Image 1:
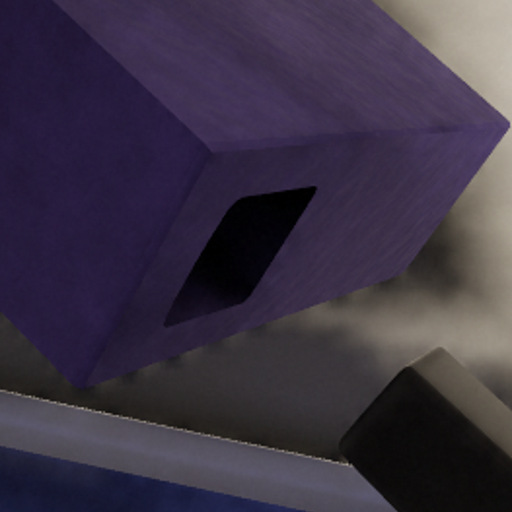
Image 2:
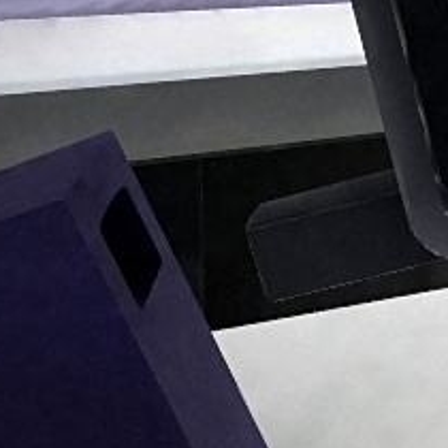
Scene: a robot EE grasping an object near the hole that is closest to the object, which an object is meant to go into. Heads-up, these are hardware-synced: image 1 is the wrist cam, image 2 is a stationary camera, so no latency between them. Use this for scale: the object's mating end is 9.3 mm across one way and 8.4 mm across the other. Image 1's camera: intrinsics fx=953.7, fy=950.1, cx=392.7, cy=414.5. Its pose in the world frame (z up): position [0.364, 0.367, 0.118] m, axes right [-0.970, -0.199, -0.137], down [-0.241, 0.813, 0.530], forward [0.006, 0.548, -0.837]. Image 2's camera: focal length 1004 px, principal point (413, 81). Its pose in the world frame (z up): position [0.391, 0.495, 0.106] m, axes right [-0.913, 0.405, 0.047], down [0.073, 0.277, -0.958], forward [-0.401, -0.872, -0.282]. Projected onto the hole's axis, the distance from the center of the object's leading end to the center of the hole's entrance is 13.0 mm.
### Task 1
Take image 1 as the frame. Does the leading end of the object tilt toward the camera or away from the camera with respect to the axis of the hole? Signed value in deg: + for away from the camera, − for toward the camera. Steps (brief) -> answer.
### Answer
If it were straight, the object would be seen about 80° from end-on
It's seen about 85° from end-on
Its rear end leans 85 - 80 = 5° away from the camera, so its leading end points toward the camera
Answer: -5
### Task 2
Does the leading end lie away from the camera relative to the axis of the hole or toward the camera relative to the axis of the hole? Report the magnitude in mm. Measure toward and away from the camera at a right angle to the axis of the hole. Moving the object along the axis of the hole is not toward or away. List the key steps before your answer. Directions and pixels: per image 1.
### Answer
Image 1: leading end at (386, 394), hole at (240, 256)
Image 2: leading end at (262, 252), hole at (132, 244)
Let g be the gap along the axis, d the offset away from image 1's camera, and s the offset downward in image 1
s ≈ -0.1 mm
In image 1 it looks 14.1 mm out along the axis: 0.93 g + 0.37 d = 14.1
In image 2 it looks 5.3 mm across the axis (down is positive): 0.98 d - 0.19 s = 5.3
Solving: g = 13.0 mm, d = 5.4 mm
Answer: Away, 5.4 mm
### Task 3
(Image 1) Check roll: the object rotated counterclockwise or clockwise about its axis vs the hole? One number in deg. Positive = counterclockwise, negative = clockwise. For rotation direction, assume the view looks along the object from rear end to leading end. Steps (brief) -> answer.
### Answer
Across its leading end, its midline runs from (351, 434) to (423, 352)
Matched to the hole, that would run from (354, 431) to (420, 354)
So it's rolled about 8° clockwise
Answer: -8
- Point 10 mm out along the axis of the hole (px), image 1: (343, 355)
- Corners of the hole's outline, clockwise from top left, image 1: (232, 198), (320, 185), (246, 302), (156, 330)
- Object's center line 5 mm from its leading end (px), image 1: (437, 441)
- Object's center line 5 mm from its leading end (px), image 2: (308, 239)
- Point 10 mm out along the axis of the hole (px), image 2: (220, 212)
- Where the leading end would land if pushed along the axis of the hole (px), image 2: (145, 294)
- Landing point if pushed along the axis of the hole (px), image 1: (261, 273)
